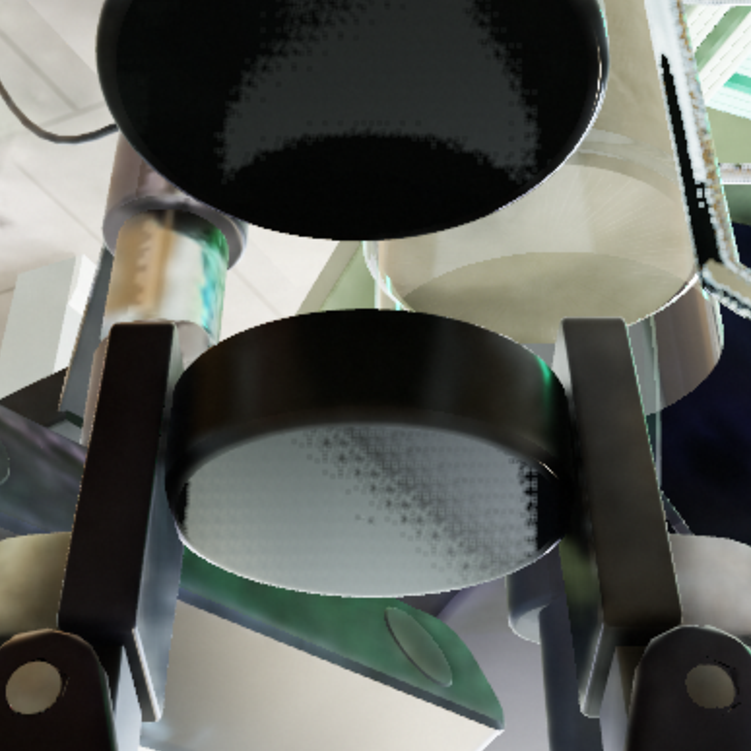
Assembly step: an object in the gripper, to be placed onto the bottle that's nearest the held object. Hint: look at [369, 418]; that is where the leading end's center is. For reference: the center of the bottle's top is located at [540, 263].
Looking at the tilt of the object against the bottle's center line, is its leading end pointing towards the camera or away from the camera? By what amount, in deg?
0 degrees

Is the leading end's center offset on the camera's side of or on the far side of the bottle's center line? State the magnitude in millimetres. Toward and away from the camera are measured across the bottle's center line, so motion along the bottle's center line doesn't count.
Far side, 0.5 mm

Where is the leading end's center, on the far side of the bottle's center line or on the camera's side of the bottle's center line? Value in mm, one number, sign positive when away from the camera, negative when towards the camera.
0.5

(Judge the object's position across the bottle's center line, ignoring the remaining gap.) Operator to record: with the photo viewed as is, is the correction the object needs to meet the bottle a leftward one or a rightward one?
Rightward
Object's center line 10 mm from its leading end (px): [368, 499]
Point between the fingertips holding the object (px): [367, 361]
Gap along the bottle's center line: 20.7 mm
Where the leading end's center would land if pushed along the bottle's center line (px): [372, 270]
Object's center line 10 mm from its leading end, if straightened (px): [367, 500]
